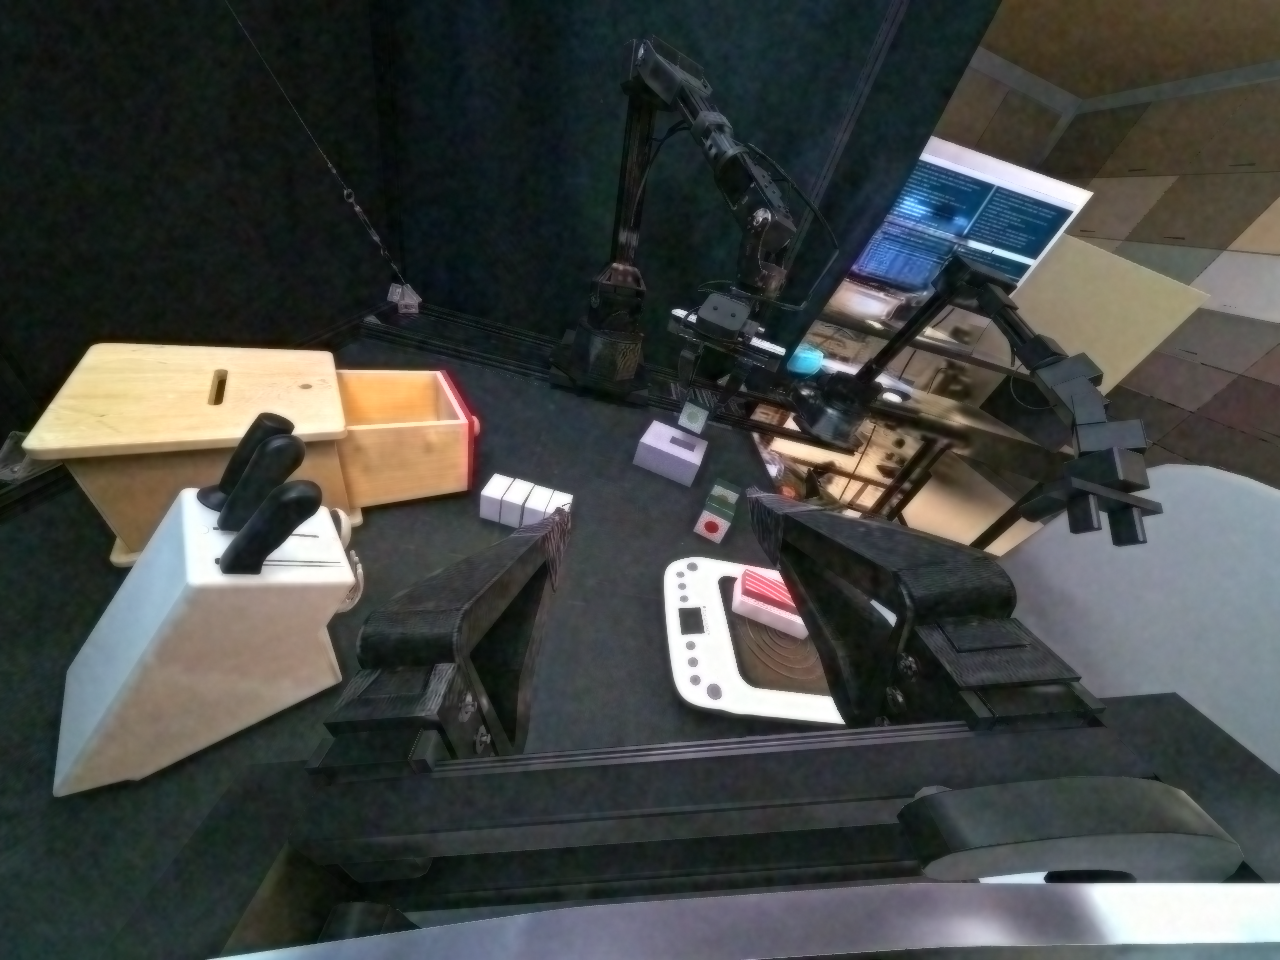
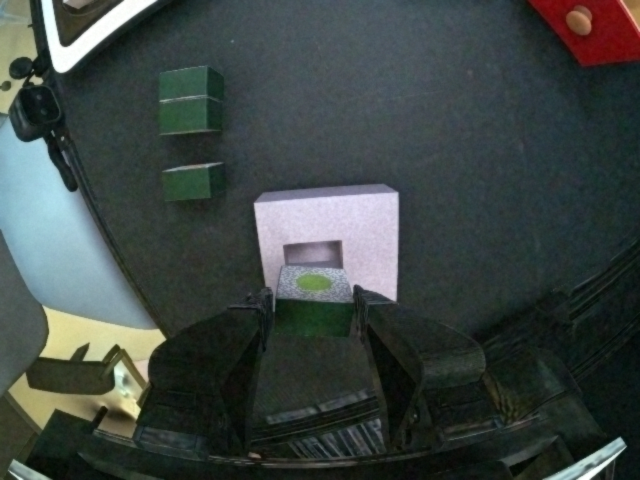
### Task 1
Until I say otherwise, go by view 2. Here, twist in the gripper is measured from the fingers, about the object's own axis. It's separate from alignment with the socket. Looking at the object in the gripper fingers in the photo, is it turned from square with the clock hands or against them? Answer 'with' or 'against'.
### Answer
with
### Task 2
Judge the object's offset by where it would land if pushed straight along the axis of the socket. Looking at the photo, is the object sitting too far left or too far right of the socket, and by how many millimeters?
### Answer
Too far left, 2 mm
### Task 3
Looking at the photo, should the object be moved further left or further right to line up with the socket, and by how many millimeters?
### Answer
Further right, 2 mm
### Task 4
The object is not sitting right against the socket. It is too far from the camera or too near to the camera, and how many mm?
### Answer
Too far from the camera, by 4 mm.
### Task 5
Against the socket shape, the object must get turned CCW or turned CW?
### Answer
CCW
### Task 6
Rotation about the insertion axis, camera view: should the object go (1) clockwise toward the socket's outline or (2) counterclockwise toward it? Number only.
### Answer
2
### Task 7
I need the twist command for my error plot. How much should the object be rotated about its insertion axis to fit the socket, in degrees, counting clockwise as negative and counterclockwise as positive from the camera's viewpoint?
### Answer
9°
